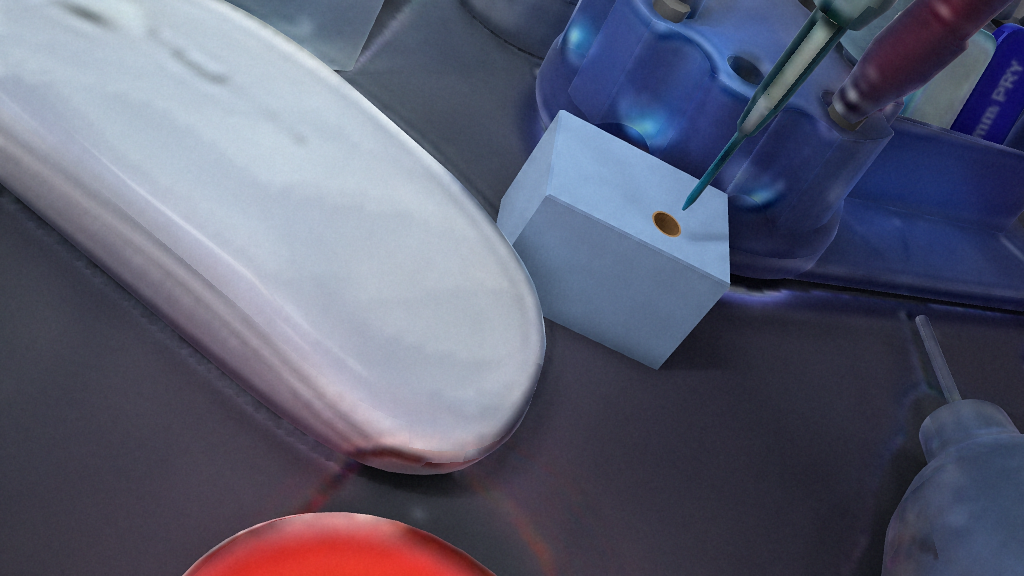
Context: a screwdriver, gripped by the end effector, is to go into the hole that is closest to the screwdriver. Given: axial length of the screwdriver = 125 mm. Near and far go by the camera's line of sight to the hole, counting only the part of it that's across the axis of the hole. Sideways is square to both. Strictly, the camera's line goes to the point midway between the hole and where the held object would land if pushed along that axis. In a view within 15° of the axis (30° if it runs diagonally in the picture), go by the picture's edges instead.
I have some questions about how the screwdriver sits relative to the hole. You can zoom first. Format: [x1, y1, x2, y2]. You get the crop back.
[590, 80, 820, 310]
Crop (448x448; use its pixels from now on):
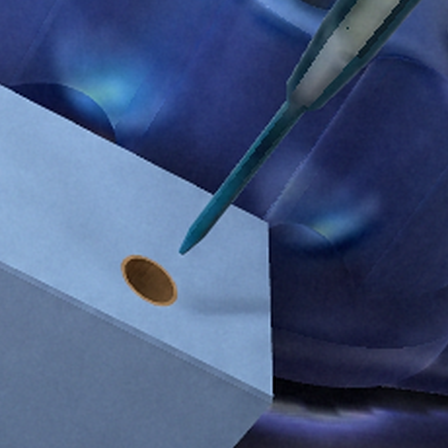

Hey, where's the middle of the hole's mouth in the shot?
(149, 280)

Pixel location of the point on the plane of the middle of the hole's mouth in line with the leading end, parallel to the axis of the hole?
(142, 301)

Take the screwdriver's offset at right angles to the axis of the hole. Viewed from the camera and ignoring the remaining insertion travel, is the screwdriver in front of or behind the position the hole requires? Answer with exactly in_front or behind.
in_front

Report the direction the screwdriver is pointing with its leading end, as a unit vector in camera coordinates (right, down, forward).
[-0.46, 0.66, 0.59]

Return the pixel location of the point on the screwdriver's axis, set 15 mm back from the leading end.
(277, 127)

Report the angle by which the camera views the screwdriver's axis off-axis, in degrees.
61.3°

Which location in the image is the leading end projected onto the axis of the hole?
(187, 231)

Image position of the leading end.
(181, 252)
